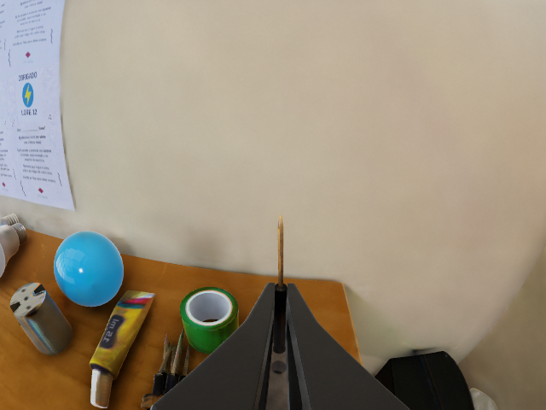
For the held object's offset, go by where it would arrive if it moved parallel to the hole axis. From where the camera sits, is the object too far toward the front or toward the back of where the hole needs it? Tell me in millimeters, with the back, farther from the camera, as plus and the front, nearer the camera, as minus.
+5.4 mm
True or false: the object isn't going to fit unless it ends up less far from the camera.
True
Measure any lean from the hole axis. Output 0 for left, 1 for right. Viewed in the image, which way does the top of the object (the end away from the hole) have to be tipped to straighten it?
1
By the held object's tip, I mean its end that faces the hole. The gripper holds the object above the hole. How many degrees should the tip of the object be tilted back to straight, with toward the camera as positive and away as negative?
-4°
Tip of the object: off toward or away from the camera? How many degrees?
Toward, 4°
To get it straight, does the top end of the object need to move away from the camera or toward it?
Toward
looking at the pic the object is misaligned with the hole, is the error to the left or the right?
to the left
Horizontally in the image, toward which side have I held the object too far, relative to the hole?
The left.
